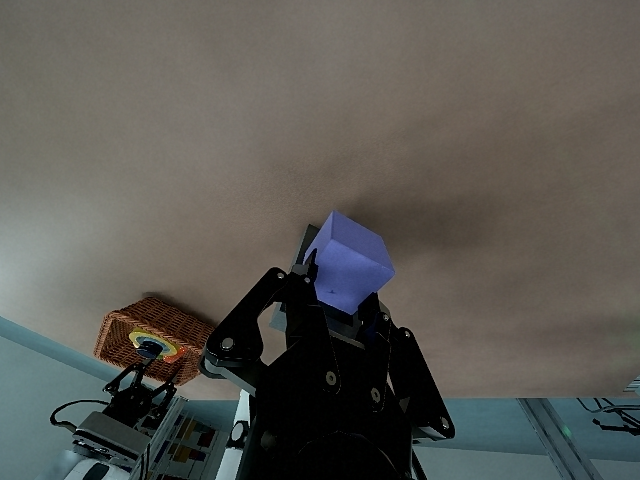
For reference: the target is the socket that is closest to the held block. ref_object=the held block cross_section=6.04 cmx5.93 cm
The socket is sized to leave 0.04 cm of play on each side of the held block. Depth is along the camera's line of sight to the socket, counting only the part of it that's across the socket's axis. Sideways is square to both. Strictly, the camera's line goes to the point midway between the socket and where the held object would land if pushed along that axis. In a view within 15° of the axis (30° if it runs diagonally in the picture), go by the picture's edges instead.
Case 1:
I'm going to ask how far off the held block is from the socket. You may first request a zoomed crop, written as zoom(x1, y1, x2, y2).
zoom(250, 210, 410, 370)
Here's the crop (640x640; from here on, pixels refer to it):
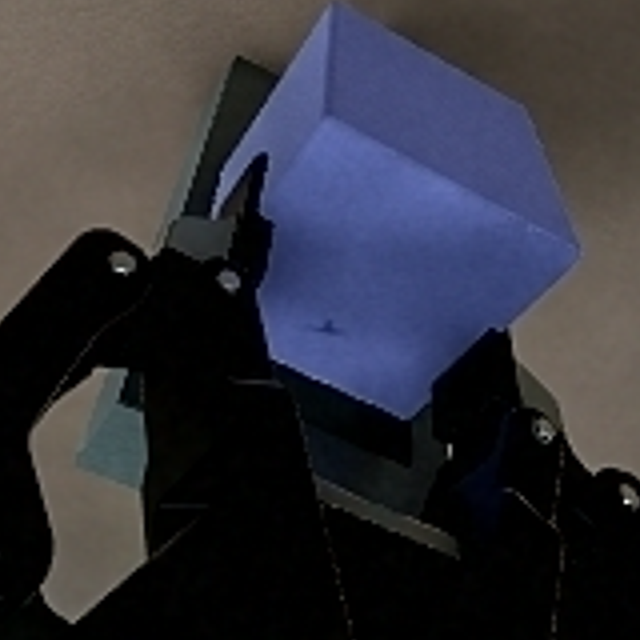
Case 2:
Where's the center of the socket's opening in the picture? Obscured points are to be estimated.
(312, 321)
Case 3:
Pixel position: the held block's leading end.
(305, 284)
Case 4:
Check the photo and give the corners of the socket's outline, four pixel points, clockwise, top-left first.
(229, 198), (408, 283), (413, 469), (183, 372)
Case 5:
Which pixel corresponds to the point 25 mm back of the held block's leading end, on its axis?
(356, 222)
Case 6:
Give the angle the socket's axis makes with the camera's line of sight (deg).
46
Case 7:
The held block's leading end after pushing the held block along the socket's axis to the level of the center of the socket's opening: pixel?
(292, 300)
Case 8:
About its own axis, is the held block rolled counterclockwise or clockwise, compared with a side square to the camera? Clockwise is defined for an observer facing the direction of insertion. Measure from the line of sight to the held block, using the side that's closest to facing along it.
counterclockwise
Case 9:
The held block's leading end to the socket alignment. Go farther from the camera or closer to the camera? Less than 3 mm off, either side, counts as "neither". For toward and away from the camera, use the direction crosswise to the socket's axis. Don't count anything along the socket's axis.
neither
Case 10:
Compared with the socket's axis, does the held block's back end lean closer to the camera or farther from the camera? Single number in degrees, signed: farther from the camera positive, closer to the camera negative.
+4
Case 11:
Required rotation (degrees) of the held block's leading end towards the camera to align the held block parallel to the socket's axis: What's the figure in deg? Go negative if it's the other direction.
-4
